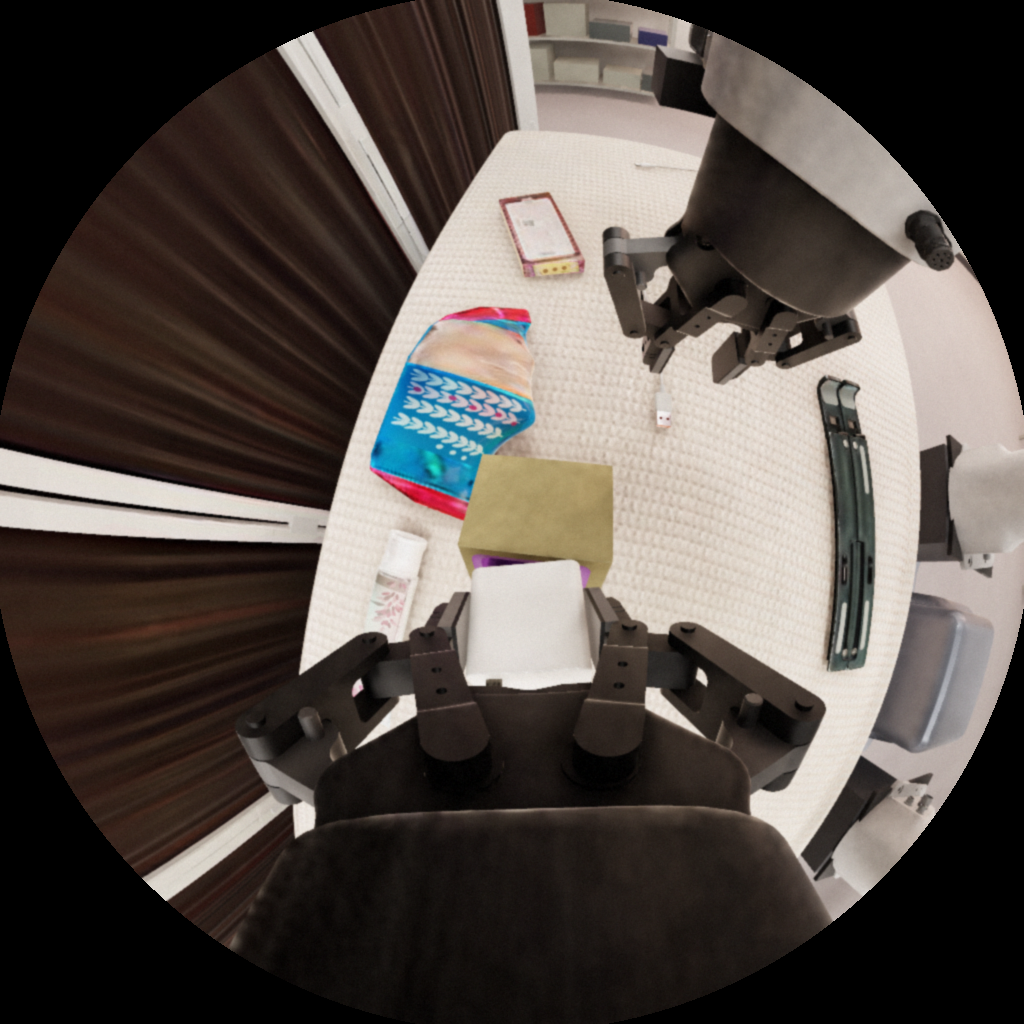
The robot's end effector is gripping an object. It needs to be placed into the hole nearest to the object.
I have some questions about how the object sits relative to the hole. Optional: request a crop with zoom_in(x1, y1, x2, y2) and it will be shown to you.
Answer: zoom_in(400, 490, 640, 730)
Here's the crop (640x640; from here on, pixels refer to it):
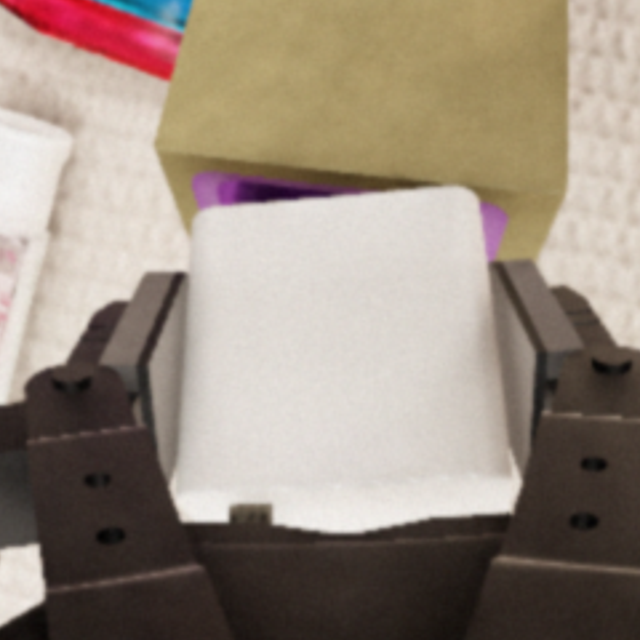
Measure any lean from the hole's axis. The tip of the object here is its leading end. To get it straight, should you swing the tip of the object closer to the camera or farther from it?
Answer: closer
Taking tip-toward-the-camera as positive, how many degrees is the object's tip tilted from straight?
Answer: -9 degrees
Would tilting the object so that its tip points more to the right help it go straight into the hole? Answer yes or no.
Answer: yes
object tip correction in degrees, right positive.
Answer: 9
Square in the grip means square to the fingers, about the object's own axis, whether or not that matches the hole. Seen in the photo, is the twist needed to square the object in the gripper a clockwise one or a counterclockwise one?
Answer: It's a clockwise twist.
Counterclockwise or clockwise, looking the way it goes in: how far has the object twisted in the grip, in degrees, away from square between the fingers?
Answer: counterclockwise, 6 degrees
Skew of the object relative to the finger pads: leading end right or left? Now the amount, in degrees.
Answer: 0 degrees
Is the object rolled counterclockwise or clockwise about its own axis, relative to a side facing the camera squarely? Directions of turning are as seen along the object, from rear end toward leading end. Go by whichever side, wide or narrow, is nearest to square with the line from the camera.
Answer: Counterclockwise
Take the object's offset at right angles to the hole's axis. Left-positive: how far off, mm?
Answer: 1 mm
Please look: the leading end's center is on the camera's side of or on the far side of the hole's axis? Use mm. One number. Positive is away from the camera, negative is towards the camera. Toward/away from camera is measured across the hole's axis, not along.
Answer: -19
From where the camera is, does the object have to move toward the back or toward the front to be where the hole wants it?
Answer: back
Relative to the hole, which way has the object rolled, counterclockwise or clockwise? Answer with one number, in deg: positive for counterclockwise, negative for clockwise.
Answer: 6
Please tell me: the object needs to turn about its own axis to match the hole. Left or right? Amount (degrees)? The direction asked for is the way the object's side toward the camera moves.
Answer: Right, 6 degrees
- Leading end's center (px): (339, 236)
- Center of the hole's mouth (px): (347, 225)
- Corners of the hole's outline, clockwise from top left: (212, 177), (484, 208), (468, 266), (229, 238)
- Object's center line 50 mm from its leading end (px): (347, 517)
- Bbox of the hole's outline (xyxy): [212, 177, 484, 266]
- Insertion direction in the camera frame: [0.16, -0.82, 0.55]
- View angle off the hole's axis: 66 degrees
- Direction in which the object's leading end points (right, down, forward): [0.00, -0.74, 0.68]
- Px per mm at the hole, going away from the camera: 2.1
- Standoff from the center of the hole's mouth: 11 mm
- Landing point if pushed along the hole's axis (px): (347, 182)
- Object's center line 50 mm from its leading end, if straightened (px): (293, 522)
